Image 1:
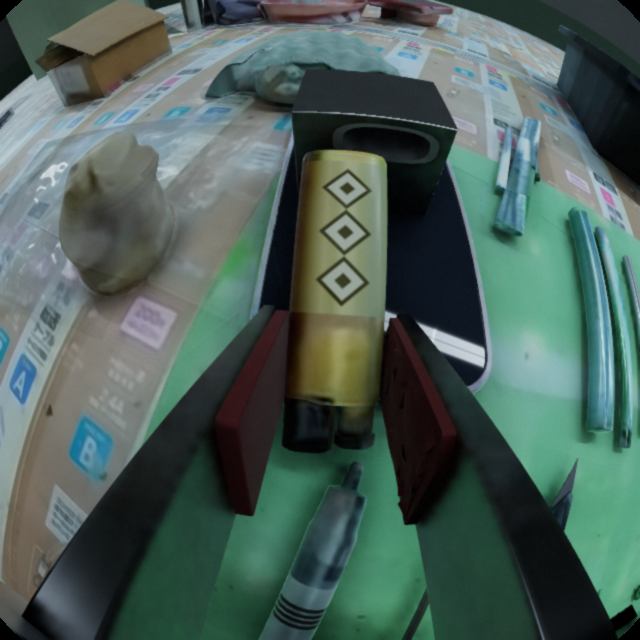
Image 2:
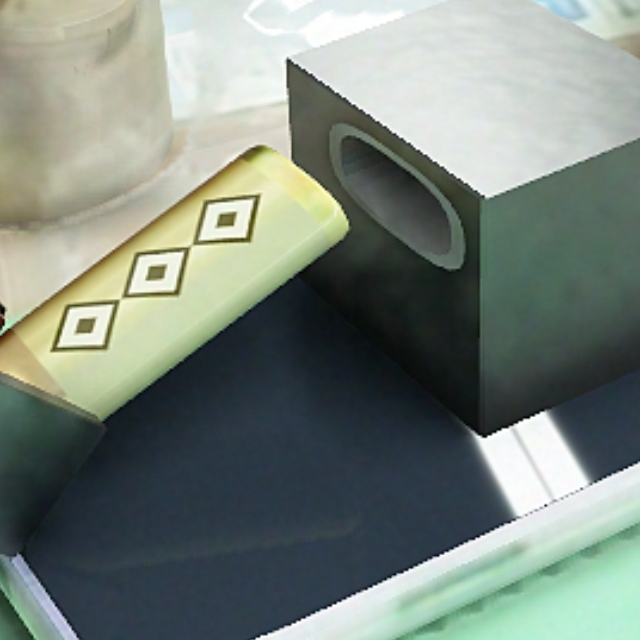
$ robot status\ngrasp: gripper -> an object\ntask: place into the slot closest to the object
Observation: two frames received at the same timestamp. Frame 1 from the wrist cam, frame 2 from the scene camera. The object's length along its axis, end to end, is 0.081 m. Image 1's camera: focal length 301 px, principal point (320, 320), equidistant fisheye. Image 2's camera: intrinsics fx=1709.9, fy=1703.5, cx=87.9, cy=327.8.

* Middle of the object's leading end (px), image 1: (345, 157)
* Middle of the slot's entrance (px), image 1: (386, 143)
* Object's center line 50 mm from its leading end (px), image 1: (336, 331)
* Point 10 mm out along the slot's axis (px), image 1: (389, 162)
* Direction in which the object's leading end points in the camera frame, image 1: [0.06, -1.00, 0.05]
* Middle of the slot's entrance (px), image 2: (393, 194)
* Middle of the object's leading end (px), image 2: (305, 183)
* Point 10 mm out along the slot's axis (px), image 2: (331, 218)
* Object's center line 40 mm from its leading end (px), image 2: (83, 350)
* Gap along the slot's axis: 7 mm
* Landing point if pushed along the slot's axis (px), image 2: (345, 168)
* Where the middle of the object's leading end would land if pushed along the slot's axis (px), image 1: (345, 145)
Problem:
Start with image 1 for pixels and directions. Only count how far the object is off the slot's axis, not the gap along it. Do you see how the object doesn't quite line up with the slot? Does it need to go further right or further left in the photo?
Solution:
It needs to go further right.
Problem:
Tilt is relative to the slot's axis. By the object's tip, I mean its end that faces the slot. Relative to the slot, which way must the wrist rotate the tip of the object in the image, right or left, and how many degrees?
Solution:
Left, 2 degrees
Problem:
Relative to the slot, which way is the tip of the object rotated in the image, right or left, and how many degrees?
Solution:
Right, 2 degrees
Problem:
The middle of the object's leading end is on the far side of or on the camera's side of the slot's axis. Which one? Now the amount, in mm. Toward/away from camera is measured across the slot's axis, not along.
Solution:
0 mm
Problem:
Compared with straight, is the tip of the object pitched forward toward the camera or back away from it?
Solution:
The tip is pitched forward toward the camera.
